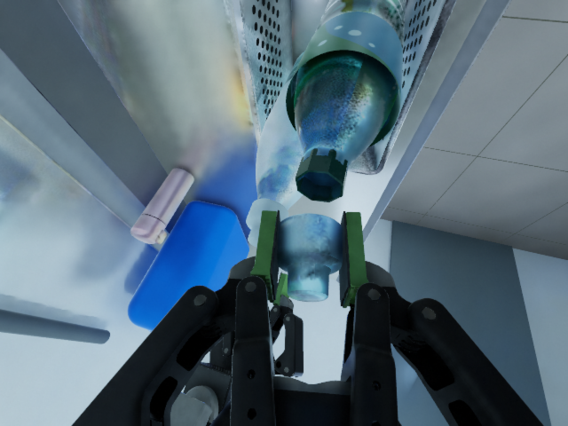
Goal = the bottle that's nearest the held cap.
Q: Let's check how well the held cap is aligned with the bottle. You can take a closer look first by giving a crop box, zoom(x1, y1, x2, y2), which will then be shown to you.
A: zoom(190, 140, 420, 370)
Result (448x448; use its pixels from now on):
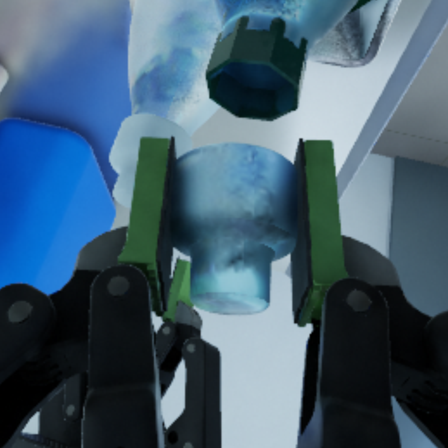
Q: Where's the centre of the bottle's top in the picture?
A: (251, 91)
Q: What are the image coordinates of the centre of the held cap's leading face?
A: (233, 173)
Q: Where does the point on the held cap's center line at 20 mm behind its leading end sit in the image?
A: (231, 242)
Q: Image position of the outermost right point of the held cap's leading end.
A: (296, 179)
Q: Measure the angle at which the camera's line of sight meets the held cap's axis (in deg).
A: 61
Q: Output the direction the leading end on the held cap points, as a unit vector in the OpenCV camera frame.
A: [0.09, -0.84, 0.53]
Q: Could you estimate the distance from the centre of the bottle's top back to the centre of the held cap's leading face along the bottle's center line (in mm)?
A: 26.1
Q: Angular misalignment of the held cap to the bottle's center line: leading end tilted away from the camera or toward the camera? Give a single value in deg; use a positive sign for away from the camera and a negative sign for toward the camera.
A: 1
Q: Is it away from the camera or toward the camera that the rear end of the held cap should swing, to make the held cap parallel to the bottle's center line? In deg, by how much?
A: 1° away
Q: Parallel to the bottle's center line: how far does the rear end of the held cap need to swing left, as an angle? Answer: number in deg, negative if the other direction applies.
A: 11
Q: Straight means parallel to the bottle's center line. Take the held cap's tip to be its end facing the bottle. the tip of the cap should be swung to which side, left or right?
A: right
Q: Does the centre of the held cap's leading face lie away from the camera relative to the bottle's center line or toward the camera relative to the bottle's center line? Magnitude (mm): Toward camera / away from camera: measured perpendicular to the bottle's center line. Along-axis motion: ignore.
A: 3.9 mm away
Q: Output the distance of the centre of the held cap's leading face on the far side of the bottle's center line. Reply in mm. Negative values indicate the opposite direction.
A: 3.9
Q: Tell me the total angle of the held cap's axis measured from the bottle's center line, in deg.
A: 11
